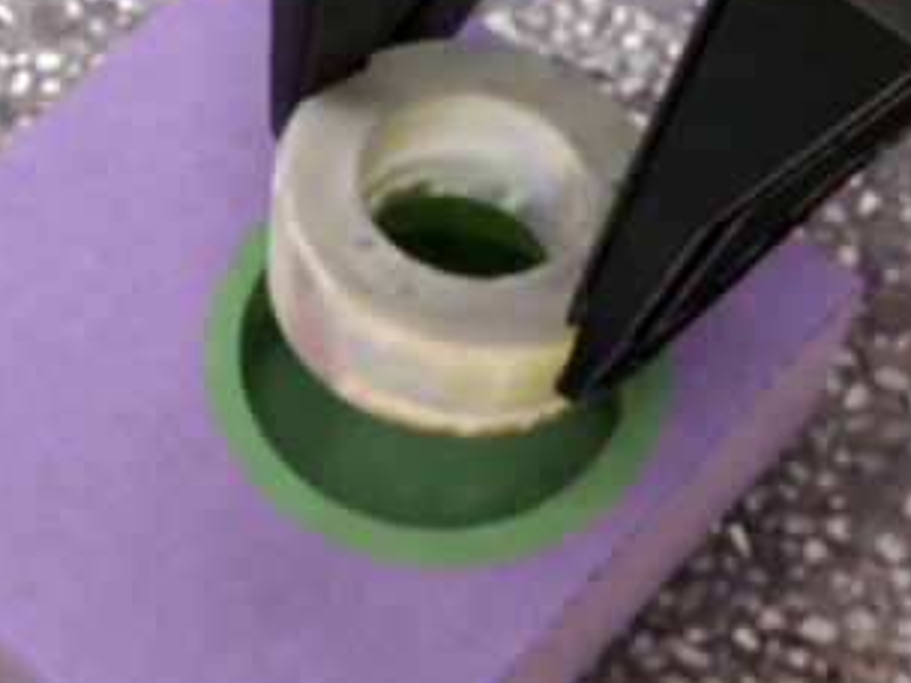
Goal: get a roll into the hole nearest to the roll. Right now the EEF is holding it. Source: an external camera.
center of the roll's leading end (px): (451, 282)

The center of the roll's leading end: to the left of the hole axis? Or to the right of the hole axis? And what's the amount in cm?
0.2 cm right

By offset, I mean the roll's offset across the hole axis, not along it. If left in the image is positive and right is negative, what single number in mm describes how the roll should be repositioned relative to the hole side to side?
+2 mm

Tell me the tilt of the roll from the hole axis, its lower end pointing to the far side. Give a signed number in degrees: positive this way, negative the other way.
-6

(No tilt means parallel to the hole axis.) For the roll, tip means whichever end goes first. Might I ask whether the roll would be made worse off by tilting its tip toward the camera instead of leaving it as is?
Yes
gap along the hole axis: 0.3 cm
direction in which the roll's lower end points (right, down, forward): [-0.03, 0.52, 0.85]
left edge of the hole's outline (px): (236, 340)
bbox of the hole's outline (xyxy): [238, 183, 630, 528]
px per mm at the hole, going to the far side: 7.7

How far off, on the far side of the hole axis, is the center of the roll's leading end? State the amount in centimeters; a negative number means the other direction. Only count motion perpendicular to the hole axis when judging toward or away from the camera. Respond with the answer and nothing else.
0.7

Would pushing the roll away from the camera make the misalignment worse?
Yes

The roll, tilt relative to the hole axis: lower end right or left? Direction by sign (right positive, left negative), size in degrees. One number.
-5
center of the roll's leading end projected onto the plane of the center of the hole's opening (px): (451, 295)
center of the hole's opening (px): (433, 348)
